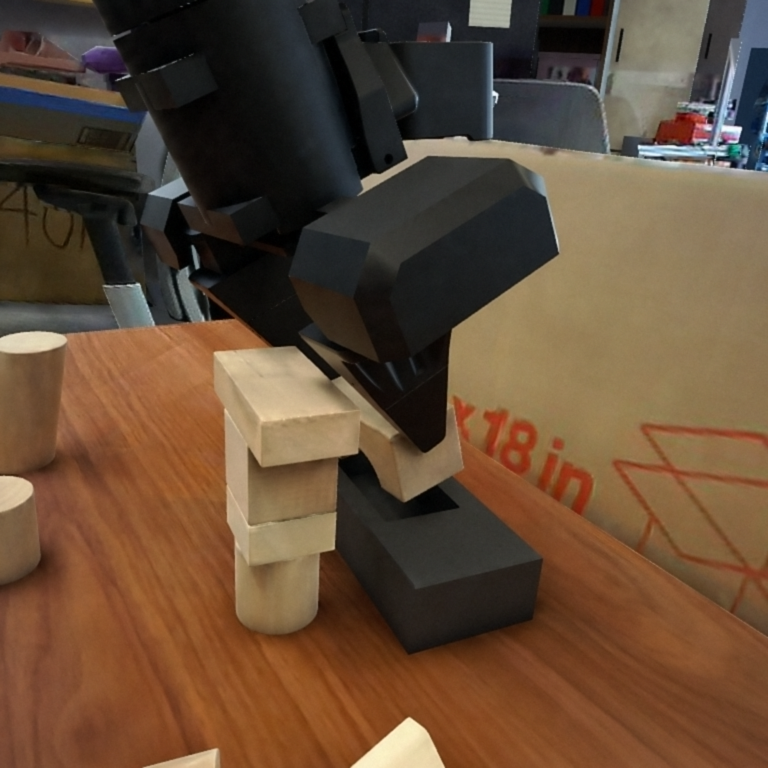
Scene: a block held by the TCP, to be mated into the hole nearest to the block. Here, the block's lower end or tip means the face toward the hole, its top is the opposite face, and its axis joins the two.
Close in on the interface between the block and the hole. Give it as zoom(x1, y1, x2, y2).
zoom(280, 360, 500, 580)
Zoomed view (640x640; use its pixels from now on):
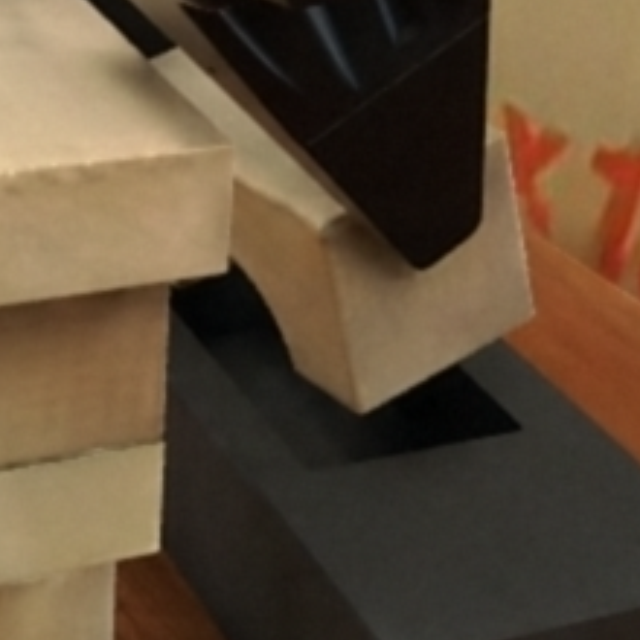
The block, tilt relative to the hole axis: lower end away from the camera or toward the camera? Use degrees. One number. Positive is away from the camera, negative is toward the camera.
6
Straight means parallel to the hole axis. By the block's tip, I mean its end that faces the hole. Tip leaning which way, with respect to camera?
Away from the camera.
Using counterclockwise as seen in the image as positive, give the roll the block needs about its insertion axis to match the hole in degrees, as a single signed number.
-9
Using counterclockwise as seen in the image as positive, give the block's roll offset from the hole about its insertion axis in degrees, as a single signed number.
9
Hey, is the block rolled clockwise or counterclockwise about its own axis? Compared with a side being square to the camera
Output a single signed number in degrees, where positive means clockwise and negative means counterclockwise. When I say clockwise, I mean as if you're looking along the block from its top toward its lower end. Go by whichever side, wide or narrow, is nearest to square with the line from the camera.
-28
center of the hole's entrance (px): [315, 338]
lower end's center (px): [320, 285]
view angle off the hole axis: 62 degrees
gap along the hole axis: 8.4 mm
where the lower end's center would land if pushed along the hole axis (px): [316, 338]
